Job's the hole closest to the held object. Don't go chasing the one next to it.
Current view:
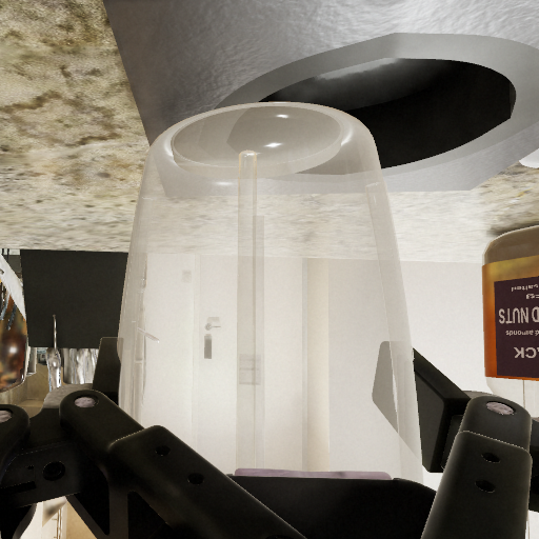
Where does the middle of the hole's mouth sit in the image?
[358, 131]
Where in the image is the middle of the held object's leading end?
[254, 141]
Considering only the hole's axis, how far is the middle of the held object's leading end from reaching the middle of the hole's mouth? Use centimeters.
0.17 cm
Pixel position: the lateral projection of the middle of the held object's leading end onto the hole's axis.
[358, 136]
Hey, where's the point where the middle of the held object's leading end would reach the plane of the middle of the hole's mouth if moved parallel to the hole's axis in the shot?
[254, 136]
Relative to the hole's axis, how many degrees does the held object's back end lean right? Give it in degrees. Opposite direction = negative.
0
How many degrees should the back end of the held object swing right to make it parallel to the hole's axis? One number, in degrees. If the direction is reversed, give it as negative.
0
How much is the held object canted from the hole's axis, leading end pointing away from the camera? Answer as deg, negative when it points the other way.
-3
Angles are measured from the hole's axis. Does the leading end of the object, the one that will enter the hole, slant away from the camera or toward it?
toward
